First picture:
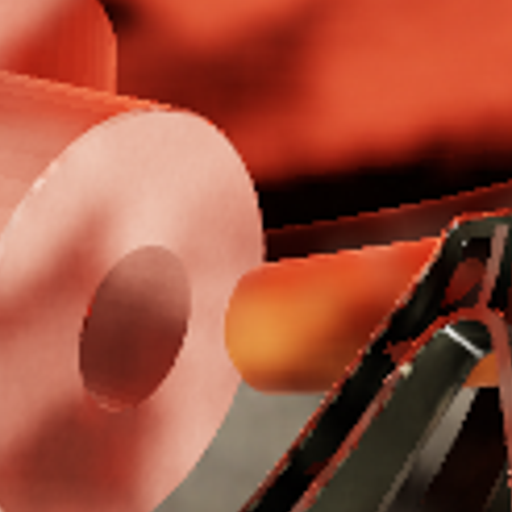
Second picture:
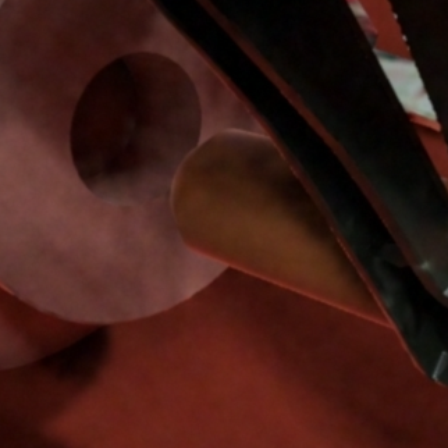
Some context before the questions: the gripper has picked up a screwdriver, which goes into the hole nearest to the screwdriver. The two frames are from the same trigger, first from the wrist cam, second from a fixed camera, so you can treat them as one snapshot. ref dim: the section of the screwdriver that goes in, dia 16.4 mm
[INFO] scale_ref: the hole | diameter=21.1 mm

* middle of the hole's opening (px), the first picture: x=138, y=328
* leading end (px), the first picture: x=245, y=332
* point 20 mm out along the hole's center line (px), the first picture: x=272, y=367
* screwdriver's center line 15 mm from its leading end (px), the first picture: x=344, y=322
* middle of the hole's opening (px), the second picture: x=137, y=130
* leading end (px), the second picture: x=190, y=183
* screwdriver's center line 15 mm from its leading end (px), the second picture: x=297, y=216
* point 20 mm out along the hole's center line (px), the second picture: x=232, y=158
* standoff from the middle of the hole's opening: 12.9 mm
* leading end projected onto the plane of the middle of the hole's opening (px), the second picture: x=132, y=163
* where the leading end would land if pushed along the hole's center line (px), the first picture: x=161, y=308

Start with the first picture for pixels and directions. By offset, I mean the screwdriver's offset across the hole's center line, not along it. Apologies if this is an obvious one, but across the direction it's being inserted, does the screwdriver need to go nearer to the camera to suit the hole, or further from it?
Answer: nearer

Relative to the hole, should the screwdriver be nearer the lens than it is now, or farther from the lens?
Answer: Nearer

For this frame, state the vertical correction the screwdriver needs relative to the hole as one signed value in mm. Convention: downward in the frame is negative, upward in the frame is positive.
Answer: -3.2 mm

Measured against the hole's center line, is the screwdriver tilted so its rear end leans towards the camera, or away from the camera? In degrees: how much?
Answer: towards, 11°

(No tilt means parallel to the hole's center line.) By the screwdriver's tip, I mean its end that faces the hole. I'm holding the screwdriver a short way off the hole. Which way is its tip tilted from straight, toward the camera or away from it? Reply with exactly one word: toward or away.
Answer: away

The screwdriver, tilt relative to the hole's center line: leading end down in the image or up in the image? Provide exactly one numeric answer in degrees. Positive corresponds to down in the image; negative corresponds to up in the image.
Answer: 16

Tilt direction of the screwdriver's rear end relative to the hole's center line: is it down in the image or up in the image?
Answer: up
